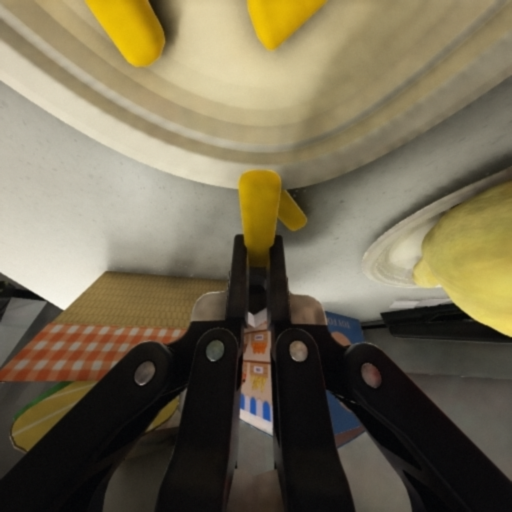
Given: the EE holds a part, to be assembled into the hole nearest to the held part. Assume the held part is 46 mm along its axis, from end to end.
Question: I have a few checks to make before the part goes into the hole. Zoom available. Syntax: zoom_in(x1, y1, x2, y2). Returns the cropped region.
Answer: zoom_in(180, 200, 320, 340)
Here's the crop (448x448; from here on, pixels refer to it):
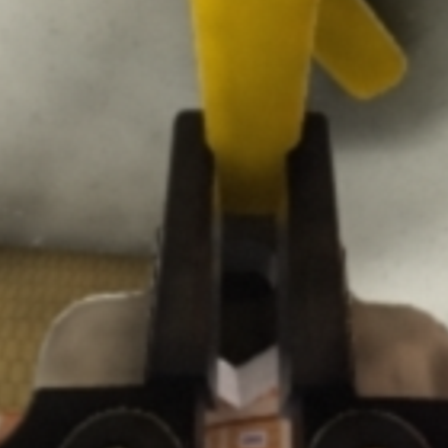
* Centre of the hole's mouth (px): [236, 269]
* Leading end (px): [252, 196]
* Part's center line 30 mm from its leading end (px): [254, 56]
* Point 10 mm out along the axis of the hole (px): [234, 244]
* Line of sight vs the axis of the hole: 22°
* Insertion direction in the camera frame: [0.01, 0.54, 0.84]
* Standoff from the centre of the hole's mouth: 11 mm
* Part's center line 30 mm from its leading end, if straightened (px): [253, 60]
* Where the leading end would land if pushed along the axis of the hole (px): [252, 227]
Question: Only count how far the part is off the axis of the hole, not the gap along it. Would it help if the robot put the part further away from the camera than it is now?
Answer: No
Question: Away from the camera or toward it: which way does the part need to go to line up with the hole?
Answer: toward
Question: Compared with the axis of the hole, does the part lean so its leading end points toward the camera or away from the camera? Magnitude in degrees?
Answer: Toward, 1°
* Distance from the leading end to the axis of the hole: 9 mm
